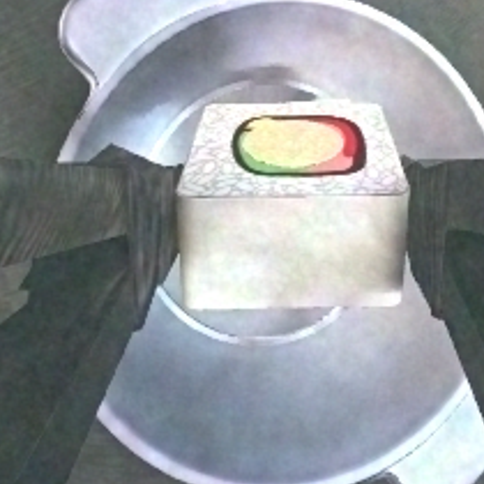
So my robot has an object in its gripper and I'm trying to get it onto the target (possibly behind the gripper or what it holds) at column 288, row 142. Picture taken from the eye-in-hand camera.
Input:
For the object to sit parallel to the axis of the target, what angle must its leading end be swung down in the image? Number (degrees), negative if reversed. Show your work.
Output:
Leading end at [293, 152]
50 mm back along its center line: [296, 293]
If it were straight, that would be at [358, 163]
The difference has a component of 132.9 px down in the image
At about 6.15 px/mm, that's 132.9 / 6.15 = 21.6 mm
Its tail end leans asin(21.6 / 50) = 26° that way, so its leading end points up in the image
=> 26
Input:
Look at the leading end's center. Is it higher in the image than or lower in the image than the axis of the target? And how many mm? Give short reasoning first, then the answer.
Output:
Leading end at [293, 152], target at [288, 142]
Gap along the axis ≈ 11.4 mm
Pushed straight on, it lands at [284, 150]
Its miss has a component of 8.7 px down in the image
Scale that way ≈ 3.77 px/mm
Offset = 8.7 / 3.77 = 2.3 mm
=> lower, 2.3 mm
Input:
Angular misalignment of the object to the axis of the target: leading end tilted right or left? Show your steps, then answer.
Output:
Leading end at [293, 152]
50 mm back along its center line: [296, 293]
If it were straight, that would be at [358, 163]
The difference has a component of 53.7 px left
At about 5.68 px/mm, that's 53.7 / 5.68 = 9.5 mm
Its tail end leans asin(9.5 / 50) = 11° that way, so its leading end points right
=> right
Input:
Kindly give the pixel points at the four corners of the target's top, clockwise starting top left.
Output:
[220, 107], [348, 97], [355, 175], [225, 190]
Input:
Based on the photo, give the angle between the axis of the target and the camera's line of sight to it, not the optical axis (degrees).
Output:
12°
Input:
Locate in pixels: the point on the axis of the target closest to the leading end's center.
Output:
[298, 143]
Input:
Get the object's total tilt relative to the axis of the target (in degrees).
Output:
28°
